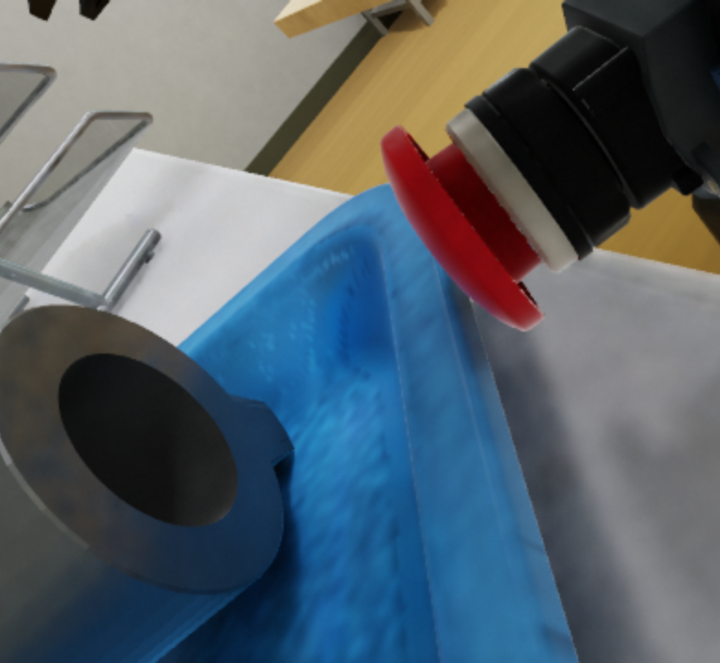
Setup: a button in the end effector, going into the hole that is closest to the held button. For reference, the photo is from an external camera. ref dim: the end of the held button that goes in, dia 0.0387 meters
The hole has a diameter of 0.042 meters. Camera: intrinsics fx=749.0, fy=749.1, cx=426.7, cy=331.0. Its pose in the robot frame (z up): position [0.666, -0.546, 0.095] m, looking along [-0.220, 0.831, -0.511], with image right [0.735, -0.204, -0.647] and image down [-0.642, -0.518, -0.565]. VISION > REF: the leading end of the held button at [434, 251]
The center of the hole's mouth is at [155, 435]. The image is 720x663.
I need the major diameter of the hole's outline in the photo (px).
215 px
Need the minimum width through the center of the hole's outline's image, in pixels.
125 px
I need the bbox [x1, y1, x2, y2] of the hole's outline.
[58, 353, 237, 526]
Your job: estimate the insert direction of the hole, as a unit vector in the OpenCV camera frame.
[-0.74, 0.63, 0.23]
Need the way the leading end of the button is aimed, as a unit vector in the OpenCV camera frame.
[-0.79, 0.59, 0.17]
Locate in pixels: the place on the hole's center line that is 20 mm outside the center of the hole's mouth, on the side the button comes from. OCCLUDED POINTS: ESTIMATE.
[223, 373]
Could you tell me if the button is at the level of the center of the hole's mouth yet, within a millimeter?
no
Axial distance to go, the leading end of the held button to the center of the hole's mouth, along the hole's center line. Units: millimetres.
68.3 mm
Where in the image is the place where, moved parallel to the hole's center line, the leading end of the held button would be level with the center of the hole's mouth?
[160, 495]
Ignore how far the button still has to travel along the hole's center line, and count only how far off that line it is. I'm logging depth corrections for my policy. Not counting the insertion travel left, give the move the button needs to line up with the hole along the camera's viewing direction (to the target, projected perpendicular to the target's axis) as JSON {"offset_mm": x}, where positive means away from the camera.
{"offset_mm": 12.1}
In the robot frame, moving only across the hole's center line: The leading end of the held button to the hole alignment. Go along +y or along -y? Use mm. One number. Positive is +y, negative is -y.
14.8
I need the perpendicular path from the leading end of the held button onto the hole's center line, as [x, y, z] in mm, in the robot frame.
[0.2, 14.8, 2.9]
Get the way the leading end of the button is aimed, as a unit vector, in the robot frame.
[-1.00, 0.00, 0.09]
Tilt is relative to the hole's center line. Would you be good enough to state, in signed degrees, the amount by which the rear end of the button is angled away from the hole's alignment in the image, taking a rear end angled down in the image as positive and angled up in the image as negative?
+4°
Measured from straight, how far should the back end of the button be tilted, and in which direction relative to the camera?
3°, toward the camera
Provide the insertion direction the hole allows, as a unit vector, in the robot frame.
[-1.00, 0.02, 0.00]
